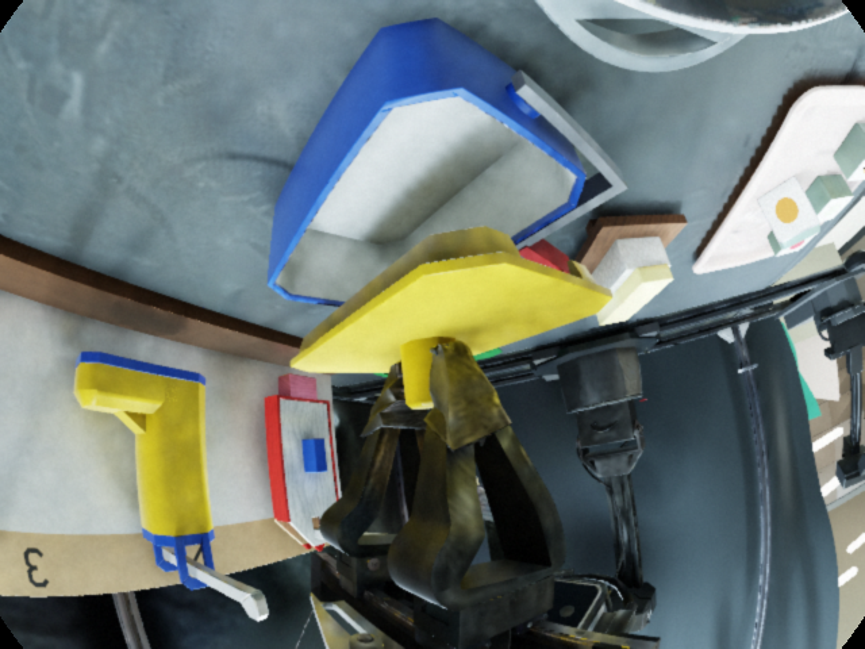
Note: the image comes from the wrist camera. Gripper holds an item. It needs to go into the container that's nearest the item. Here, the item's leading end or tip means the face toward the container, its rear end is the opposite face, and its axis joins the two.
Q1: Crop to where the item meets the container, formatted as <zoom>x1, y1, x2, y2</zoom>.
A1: <zoom>180, 0, 680, 500</zoom>
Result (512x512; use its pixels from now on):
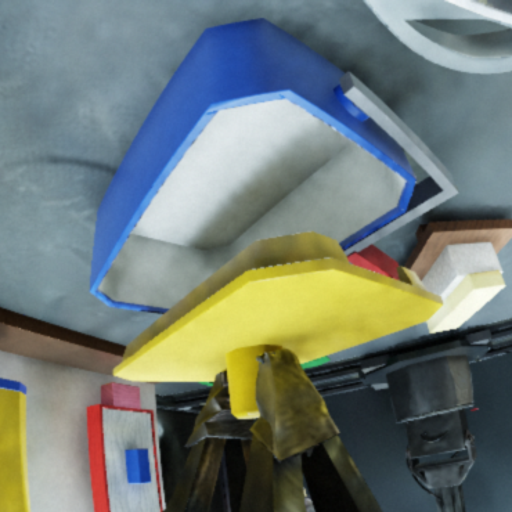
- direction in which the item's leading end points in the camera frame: [-0.12, -0.96, 0.27]

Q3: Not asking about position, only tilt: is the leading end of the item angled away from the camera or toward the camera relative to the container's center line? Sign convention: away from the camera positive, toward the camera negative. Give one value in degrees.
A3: -3
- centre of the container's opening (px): (231, 250)
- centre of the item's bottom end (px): (251, 317)
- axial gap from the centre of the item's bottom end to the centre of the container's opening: 19.8 mm
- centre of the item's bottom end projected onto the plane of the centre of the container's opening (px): (245, 270)

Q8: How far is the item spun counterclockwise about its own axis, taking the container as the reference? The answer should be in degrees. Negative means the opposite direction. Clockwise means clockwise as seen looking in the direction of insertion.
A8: 1
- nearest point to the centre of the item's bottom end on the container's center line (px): (236, 301)

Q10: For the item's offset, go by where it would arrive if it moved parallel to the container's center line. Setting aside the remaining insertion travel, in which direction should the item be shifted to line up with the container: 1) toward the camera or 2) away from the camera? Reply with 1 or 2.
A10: 1

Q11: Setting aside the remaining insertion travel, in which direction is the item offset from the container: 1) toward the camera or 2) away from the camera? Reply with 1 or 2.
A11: 2
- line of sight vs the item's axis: 72 degrees

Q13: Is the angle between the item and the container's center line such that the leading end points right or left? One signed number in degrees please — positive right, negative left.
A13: 0
